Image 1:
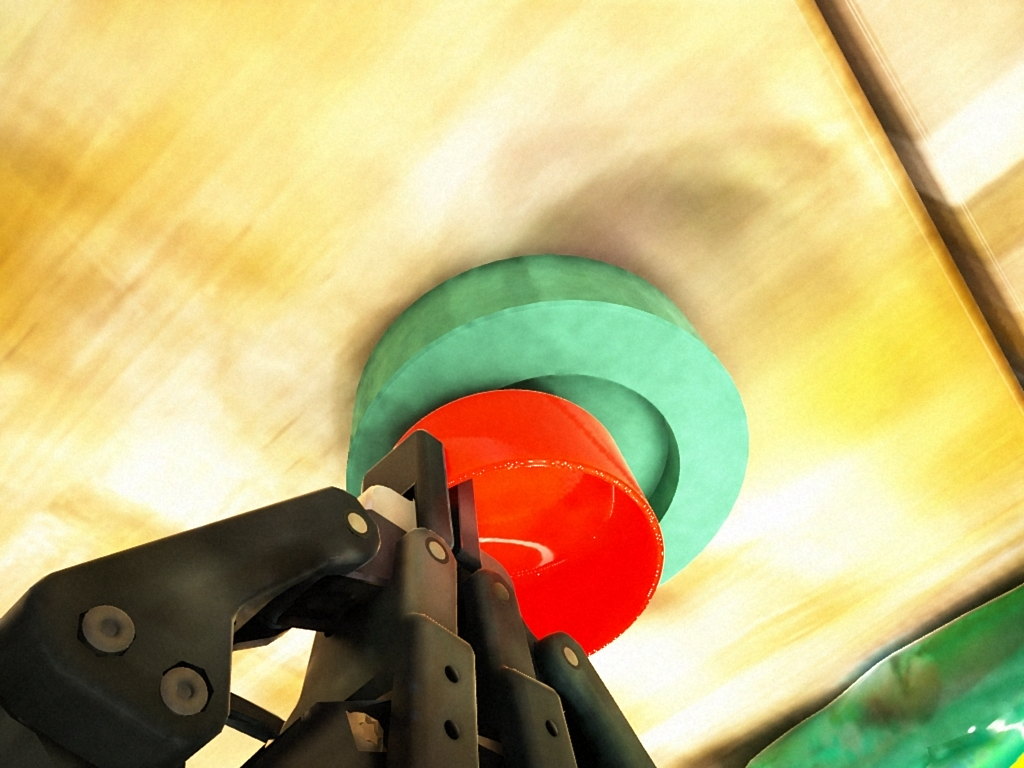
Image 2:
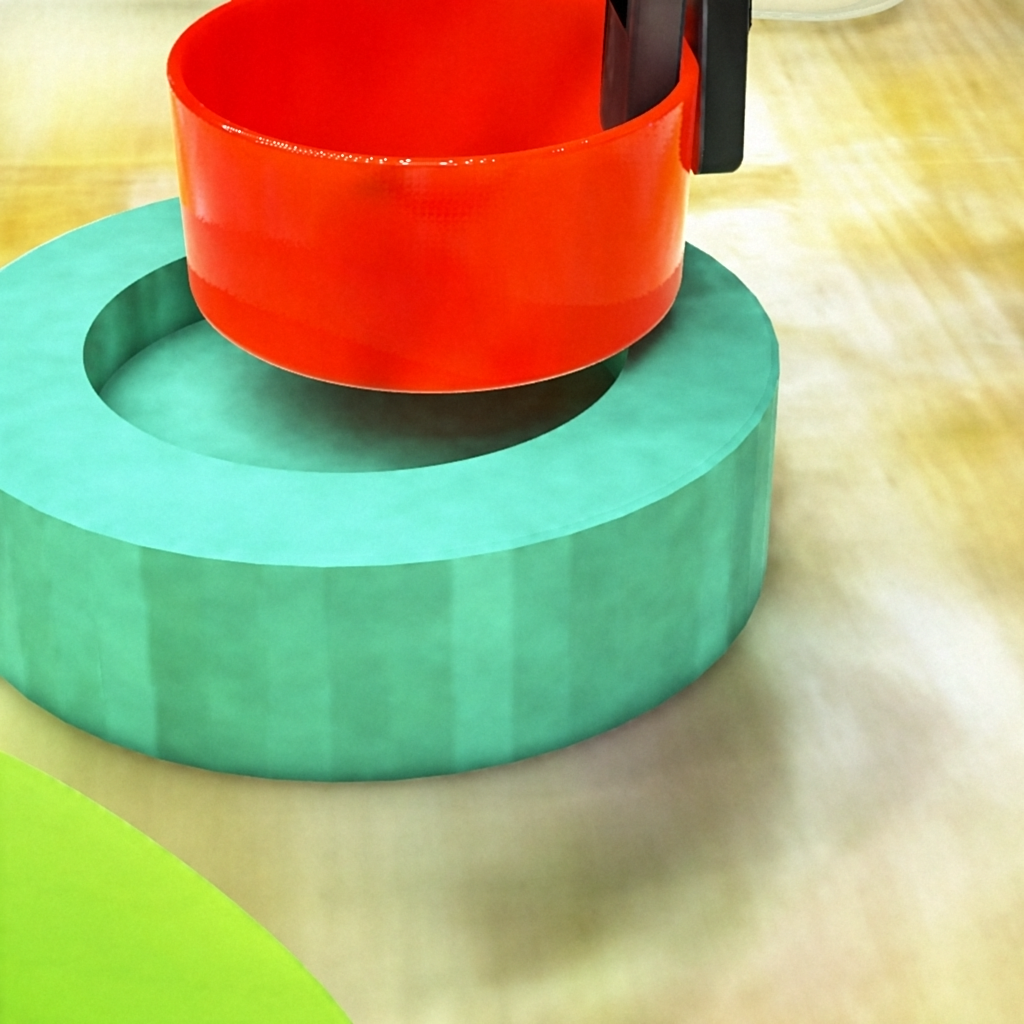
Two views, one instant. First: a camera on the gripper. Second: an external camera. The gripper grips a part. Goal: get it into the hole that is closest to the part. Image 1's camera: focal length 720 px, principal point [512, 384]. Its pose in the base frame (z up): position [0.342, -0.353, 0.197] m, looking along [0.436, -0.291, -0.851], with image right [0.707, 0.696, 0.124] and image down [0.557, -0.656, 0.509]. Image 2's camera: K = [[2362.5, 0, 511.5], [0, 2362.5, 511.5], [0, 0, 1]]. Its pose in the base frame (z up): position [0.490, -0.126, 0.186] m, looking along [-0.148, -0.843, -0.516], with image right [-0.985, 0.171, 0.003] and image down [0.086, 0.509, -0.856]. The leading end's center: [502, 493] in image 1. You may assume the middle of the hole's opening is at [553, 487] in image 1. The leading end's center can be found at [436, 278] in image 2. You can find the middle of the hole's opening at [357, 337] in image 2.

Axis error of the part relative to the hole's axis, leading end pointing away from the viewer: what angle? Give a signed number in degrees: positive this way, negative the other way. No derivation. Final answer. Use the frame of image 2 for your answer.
1.5

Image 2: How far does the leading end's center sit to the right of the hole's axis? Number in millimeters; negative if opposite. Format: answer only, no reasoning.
12

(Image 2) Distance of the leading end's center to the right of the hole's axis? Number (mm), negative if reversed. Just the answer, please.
12

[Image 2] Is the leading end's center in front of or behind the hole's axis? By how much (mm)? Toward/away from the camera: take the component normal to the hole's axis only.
11 mm behind

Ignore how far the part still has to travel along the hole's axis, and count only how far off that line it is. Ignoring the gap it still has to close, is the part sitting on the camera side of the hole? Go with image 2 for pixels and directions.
No
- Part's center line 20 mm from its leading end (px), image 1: [512, 541]
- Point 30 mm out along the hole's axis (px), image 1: [573, 560]
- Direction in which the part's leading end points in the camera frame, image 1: [-0.15, -0.49, 0.86]
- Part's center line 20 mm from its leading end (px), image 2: [434, 151]
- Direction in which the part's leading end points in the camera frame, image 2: [0.00, 0.84, 0.54]
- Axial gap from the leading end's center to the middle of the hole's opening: 4 mm
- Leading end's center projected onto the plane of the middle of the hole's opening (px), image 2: [436, 302]
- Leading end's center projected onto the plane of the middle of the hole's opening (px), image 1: [500, 485]

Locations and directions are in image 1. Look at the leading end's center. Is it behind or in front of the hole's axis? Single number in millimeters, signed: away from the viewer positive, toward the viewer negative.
-5

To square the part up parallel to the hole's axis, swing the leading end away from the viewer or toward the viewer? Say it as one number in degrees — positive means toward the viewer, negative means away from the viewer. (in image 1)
0.7
